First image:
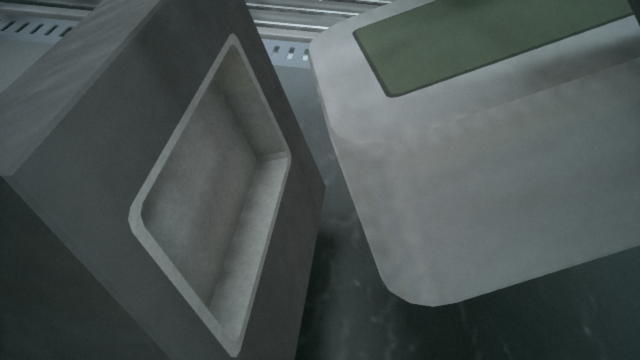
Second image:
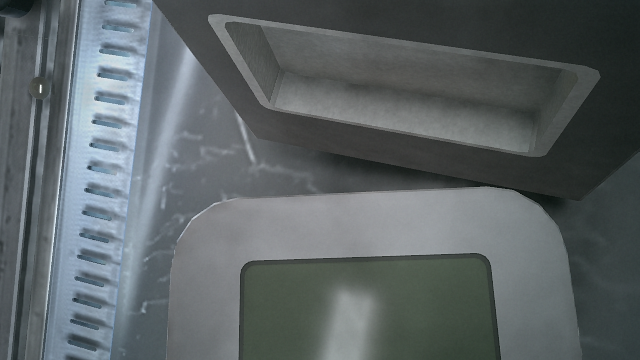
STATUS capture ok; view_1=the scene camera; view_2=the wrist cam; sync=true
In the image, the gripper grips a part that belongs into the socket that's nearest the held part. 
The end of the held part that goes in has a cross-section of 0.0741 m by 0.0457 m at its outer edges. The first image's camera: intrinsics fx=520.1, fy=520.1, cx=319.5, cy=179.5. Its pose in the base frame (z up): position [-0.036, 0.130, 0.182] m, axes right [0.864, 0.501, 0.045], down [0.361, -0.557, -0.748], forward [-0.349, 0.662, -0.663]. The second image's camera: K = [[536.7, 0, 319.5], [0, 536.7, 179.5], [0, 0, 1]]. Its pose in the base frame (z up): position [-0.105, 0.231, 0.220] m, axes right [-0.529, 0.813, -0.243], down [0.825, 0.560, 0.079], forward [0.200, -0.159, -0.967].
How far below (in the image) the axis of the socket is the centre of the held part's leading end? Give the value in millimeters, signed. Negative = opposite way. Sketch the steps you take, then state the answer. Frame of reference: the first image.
Leading end at (341, 158), socket at (234, 178)
Gap along the axis ≈ 30.7 mm
Pushed straight in, it lands at (235, 178)
Its miss has a component of 0.9 px toward the bottom of the picture
Scale that way ≈ 3.66 px/mm
Offset = 0.9 / 3.66 = 0.2 mm
Final answer: +0.2
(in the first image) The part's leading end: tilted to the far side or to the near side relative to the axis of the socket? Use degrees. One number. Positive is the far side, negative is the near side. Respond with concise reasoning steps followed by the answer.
If it were straight, the part would be seen about 75° from end-on
It's seen about 88° from end-on
Its tail end leans 88 - 75 = 13° to the far side, so its leading end points to the near side
Final answer: -13
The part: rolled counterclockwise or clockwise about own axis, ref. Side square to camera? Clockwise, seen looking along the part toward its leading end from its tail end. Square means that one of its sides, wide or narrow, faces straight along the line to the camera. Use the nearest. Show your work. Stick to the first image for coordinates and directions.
Across its leading end, its midline runs from (314, 81) to (364, 223)
Square to the camera, that would run from (313, 76) to (369, 240)
So it's rolled about 31° counterclockwise
Final answer: counterclockwise
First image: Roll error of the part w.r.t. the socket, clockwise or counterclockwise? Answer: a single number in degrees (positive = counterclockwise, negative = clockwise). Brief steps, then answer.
Across its leading end, its midline runs from (314, 81) to (364, 223)
Matched to the socket, that would run from (314, 84) to (363, 219)
So it's rolled about 4° clockwise
Final answer: -4
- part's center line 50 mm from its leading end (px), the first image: (532, 93)
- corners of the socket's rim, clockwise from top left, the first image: (233, 40), (289, 157), (236, 346), (135, 215)
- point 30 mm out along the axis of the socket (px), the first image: (338, 158)
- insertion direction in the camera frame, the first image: [-0.94, 0.17, 0.31]
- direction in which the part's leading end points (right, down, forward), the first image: [-0.94, 0.32, 0.08]
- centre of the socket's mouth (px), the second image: (391, 93)
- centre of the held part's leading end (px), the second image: (361, 213)
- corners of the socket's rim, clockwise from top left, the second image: (219, 19), (583, 71), (531, 154), (271, 107)
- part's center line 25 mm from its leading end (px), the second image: (366, 325)
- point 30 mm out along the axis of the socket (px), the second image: (363, 210)
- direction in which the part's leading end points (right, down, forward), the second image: [-0.02, -0.96, 0.27]
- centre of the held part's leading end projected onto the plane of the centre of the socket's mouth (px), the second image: (391, 93)
